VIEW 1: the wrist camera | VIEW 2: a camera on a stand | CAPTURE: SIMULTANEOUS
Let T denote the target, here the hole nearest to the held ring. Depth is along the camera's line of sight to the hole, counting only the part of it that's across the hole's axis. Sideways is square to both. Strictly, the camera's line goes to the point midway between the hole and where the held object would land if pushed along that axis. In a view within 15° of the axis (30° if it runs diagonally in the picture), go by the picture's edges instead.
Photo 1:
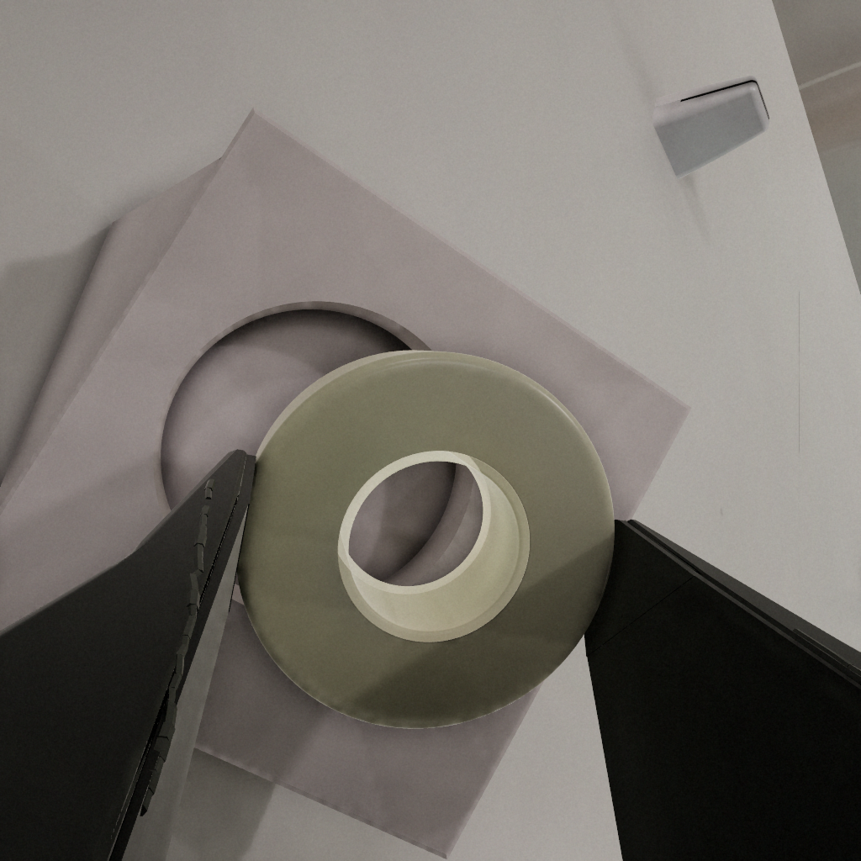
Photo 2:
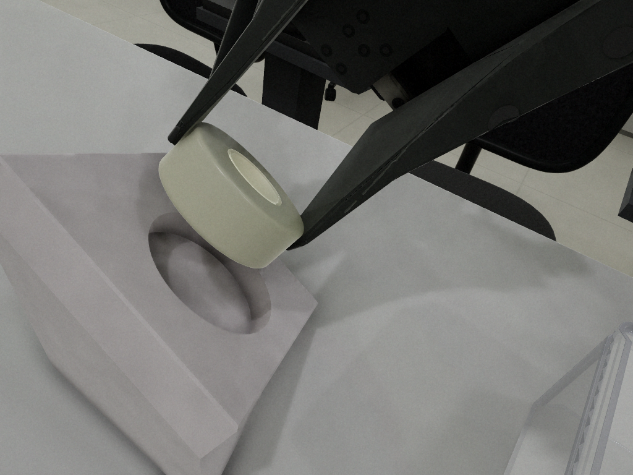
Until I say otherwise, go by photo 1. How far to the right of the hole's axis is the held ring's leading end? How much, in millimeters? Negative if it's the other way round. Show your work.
Leading end at (411, 514), hole at (322, 461)
Gap along the axis ≈ 14.0 mm
Pushed straight in, it lands at (392, 501)
Its miss has a component of 69.1 px to the right
Scale that way ≈ 6.16 px/mm
Offset = 69.1 / 6.16 = 11.2 mm
Final answer: +11.2

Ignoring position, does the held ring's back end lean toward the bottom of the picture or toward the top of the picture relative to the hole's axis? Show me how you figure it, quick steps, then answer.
Leading end at (411, 514)
10 mm back along its center line: (424, 531)
If it were straight, that would be at (428, 525)
The difference has a component of 5.7 px toward the bottom of the picture
At about 7.53 px/mm, that's 5.7 / 7.53 = 0.8 mm
Its back end leans asin(0.8 / 10) = 5° that way, so its leading end points toward the top of the picture
Final answer: Down

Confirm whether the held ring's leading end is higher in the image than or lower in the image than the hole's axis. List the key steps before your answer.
Leading end at (411, 514), hole at (322, 461)
Gap along the axis ≈ 14.0 mm
Pushed straight in, it lands at (392, 501)
Its miss has a component of 41.4 px toward the bottom of the picture
Scale that way ≈ 6.17 px/mm
Offset = 41.4 / 6.17 = 6.7 mm
Final answer: Lower

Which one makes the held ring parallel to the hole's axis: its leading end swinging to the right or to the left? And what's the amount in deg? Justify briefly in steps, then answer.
Leading end at (411, 514)
10 mm back along its center line: (424, 531)
If it were straight, that would be at (428, 525)
The difference has a component of 4.4 px to the left
At about 7.36 px/mm, that's 4.4 / 7.36 = 0.6 mm
Its back end leans asin(0.6 / 10) = 3° that way, so its leading end points to the right
Final answer: 3° left
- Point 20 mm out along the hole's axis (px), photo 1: (339, 474)
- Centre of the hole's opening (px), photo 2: (215, 269)
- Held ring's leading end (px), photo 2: (216, 213)
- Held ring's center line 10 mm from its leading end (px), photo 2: (238, 193)
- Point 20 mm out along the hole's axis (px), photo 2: (255, 231)
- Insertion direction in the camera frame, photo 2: [-0.72, 0.63, 0.30]
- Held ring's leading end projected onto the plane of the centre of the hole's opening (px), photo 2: (190, 240)
